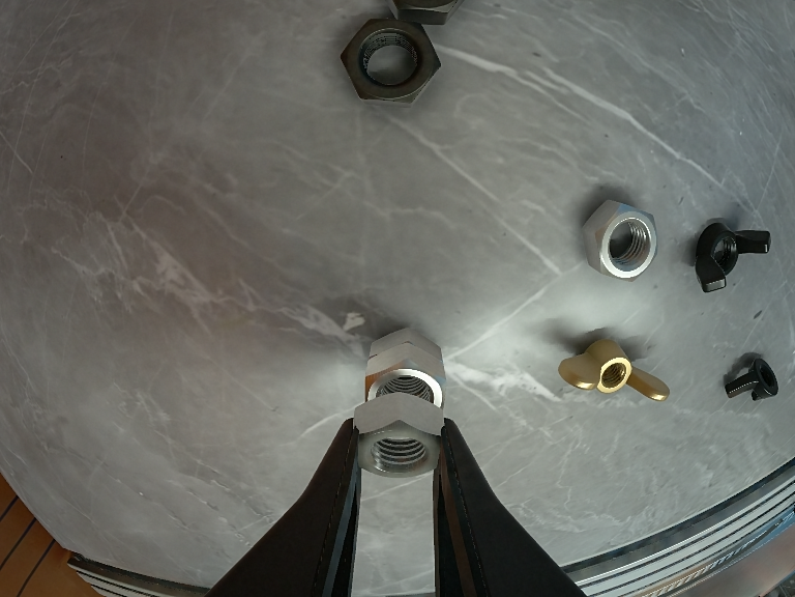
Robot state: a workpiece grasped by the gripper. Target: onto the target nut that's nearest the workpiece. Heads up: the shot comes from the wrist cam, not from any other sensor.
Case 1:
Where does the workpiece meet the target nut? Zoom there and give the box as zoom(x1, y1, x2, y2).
zoom(330, 340, 490, 500)
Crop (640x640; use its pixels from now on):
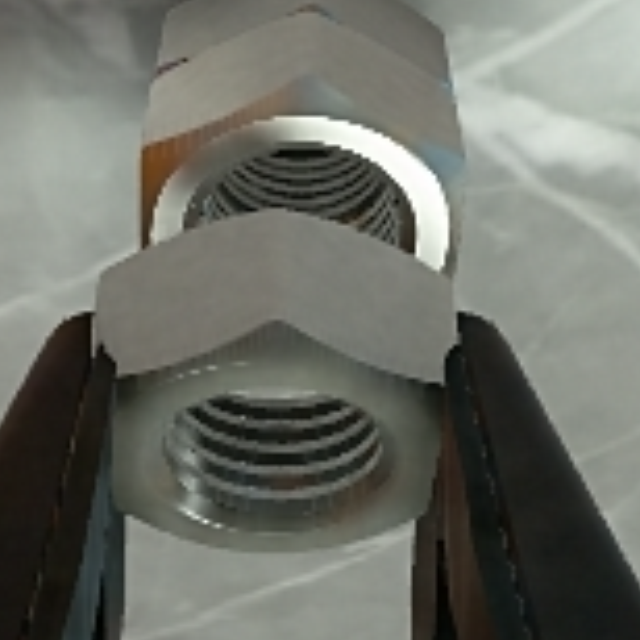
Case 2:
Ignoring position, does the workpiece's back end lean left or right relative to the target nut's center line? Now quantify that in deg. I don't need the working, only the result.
0°
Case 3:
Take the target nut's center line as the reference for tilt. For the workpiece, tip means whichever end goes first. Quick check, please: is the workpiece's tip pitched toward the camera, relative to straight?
Yes
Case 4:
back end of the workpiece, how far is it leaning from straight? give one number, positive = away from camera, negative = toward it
+11°
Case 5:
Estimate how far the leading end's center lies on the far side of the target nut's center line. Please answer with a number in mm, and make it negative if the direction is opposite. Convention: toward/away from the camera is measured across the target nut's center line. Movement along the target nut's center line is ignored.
2.5
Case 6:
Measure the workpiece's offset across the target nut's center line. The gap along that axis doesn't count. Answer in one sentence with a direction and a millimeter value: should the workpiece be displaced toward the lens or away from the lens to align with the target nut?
It should be displaced 2.5 mm toward the lens.
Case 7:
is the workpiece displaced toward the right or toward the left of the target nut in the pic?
toward the left
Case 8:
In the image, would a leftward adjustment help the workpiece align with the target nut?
No
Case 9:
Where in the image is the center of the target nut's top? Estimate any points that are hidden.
(299, 243)
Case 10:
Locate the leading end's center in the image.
(273, 326)
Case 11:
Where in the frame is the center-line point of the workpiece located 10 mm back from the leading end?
(272, 442)
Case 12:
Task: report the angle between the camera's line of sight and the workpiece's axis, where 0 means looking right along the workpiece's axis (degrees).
50
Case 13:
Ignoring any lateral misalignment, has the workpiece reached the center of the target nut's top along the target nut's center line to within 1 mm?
No
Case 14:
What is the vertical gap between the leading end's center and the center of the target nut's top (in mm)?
6.6
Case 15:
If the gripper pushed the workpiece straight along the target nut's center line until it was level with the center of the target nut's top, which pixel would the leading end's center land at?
(275, 270)
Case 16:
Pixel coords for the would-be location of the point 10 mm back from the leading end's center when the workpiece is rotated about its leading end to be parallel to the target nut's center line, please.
(271, 423)
